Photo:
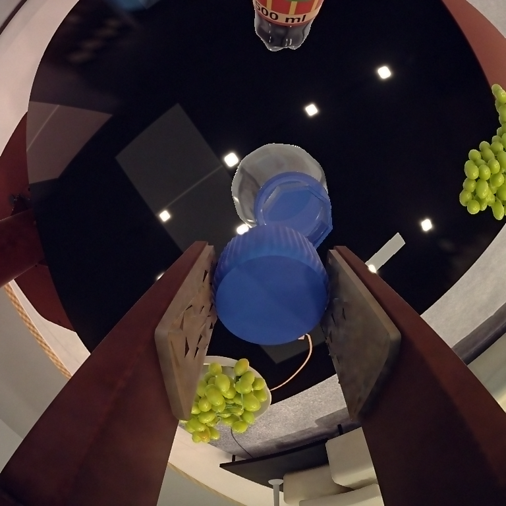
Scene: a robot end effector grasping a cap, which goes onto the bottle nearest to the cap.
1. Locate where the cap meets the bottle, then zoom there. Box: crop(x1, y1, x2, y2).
crop(150, 130, 350, 330)
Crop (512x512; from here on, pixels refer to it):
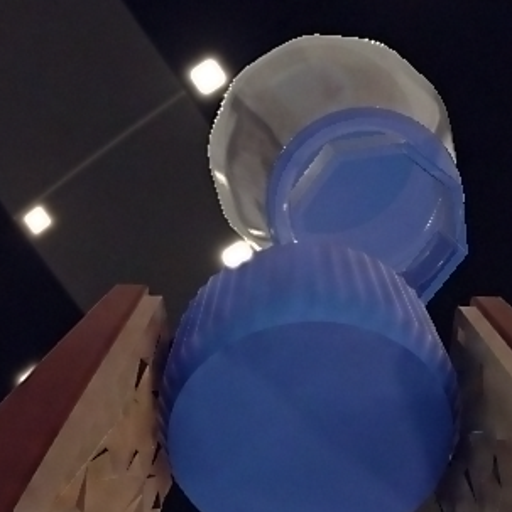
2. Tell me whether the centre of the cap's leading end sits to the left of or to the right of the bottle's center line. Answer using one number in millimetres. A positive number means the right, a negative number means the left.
-14.0
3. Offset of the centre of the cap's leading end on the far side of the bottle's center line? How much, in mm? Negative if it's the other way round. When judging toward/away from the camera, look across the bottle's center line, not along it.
7.8
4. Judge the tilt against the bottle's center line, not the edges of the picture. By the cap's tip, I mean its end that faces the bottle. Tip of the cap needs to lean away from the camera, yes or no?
Yes
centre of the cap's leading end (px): [305, 366]
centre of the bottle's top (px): [382, 231]
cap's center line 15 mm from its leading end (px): [311, 444]
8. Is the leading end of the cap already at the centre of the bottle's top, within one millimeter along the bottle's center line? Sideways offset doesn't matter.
no
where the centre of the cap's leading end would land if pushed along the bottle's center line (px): [300, 313]
